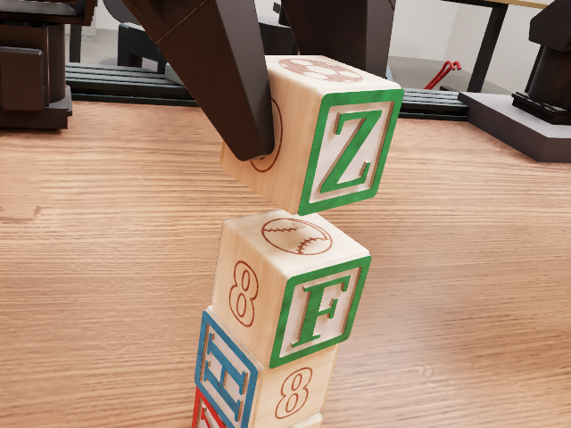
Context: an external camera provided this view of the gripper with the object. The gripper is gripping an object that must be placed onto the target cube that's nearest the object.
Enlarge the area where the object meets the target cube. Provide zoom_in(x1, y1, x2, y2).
zoom_in(80, 20, 400, 340)
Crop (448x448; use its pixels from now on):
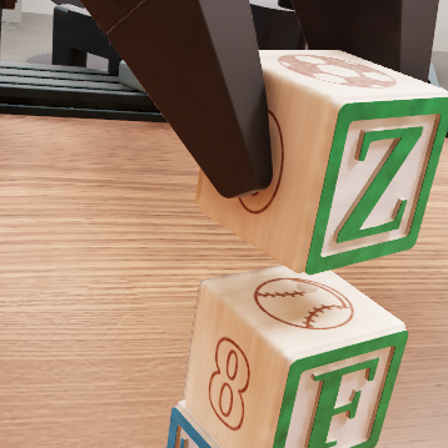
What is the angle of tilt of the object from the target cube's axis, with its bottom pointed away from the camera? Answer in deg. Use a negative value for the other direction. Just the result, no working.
-1
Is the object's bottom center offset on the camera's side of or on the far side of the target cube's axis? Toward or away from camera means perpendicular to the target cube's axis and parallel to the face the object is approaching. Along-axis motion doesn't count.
far side
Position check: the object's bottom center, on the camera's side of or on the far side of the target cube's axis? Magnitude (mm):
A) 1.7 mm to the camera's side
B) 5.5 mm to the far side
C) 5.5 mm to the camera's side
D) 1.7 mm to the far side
D
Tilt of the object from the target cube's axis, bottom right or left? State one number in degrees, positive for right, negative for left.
-1
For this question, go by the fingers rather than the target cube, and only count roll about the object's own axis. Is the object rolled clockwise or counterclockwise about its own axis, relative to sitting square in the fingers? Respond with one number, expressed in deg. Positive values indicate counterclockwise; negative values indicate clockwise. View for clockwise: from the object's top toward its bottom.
5
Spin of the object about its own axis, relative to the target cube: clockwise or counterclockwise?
counterclockwise
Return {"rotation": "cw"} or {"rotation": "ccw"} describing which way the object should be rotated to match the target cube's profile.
{"rotation": "cw"}
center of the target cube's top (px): (304,301)
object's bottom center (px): (304,229)
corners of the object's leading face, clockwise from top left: (192,209), (306,190), (415,249), (301,280)
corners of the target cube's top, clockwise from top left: (196,278), (316,256), (413,325), (289,360)
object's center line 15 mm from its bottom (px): (320,152)
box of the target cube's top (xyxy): [196, 256, 413, 360]
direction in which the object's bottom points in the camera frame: [-0.18, 0.88, 0.44]
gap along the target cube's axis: 14.0 mm
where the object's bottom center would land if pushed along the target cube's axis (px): (292,295)
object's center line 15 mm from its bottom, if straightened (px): (319,152)
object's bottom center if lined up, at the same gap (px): (317,235)
